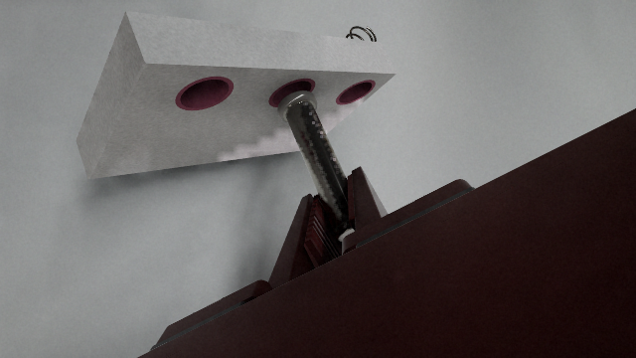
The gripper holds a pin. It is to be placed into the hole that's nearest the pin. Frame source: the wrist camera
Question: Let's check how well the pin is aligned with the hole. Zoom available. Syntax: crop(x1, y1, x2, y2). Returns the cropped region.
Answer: crop(190, 30, 410, 250)
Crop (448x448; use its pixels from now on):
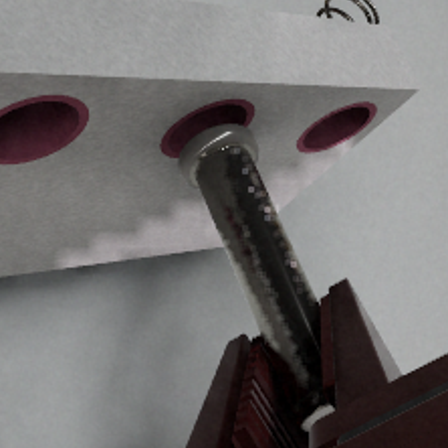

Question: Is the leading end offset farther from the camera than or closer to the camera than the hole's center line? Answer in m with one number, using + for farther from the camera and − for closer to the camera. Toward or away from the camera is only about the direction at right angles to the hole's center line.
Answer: -0.0002

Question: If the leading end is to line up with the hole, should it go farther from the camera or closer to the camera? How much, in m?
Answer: farther, 0.0002 m

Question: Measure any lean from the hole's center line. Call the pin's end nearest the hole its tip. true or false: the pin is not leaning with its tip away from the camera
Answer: false

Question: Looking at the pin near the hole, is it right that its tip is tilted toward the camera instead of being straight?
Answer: No

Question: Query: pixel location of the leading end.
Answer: (216, 151)

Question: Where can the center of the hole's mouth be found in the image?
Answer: (208, 129)

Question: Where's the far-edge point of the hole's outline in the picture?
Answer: (215, 145)

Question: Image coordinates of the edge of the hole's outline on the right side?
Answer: (246, 111)

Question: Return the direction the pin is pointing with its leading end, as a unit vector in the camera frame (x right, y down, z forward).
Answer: [-0.35, -0.83, 0.44]

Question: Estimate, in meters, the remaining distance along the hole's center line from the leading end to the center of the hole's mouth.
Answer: 0.0050 m

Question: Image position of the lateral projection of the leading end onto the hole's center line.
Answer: (217, 151)

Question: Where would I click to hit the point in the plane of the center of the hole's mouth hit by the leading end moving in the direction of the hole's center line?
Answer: (206, 130)

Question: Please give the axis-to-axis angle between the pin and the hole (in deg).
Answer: 13°
